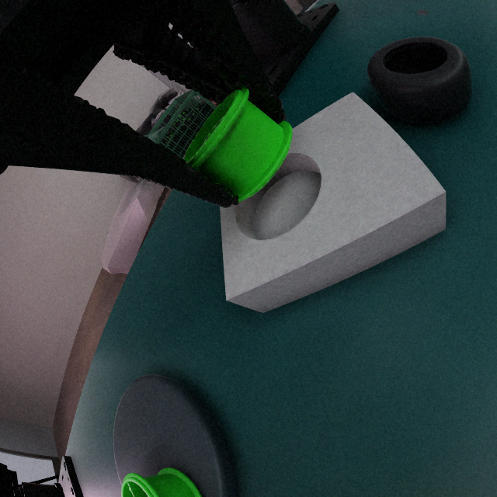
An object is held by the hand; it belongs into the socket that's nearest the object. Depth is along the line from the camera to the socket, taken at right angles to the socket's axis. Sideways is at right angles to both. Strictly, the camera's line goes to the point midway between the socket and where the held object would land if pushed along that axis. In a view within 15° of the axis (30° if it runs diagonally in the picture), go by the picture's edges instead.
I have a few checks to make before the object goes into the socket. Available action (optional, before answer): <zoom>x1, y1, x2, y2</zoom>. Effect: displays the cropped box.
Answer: <zoom>140, 90, 340, 290</zoom>
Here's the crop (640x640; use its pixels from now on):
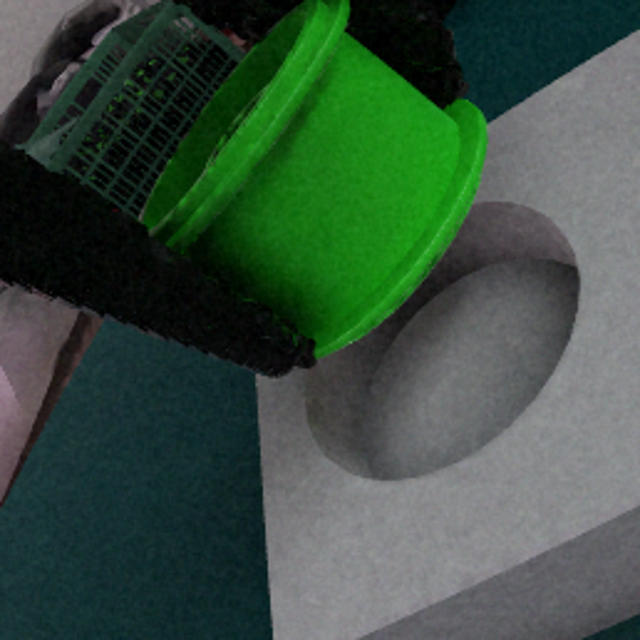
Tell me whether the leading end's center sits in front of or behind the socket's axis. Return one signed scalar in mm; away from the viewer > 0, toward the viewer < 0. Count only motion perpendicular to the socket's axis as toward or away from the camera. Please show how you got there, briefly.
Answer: Leading end at (381, 233), socket at (429, 329)
Gap along the axis ≈ 12.3 mm
Pushed straight in, it lands at (444, 296)
Its miss has a component of 13.8 px away from the viewer
Scale that way ≈ 5.41 px/mm
Offset = 13.8 / 5.41 = 2.6 mm
=> 2.6
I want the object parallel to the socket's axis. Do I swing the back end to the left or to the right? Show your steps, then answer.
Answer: Leading end at (381, 233)
20 mm back along its center line: (233, 127)
If it were straight, that would be at (255, 115)
The difference has a component of 23.3 px to the left
At about 10.14 px/mm, that's 23.3 / 10.14 = 2.3 mm
Its back end leans asin(2.3 / 20) = 7° that way, so its leading end points to the right
=> Right
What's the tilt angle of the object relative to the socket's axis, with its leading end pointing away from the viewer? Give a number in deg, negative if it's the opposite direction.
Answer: -11
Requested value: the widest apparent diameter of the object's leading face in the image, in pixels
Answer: 311
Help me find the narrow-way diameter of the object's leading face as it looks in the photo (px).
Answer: 120
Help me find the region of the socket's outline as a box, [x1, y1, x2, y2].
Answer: [304, 202, 579, 479]
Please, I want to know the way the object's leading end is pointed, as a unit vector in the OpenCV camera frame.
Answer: [0.76, 0.41, 0.51]
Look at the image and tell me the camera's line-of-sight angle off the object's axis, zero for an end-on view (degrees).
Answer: 68
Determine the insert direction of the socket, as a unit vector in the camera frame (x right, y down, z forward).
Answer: [0.62, 0.38, 0.68]
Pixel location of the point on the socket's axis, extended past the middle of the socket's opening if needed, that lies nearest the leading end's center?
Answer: (365, 269)
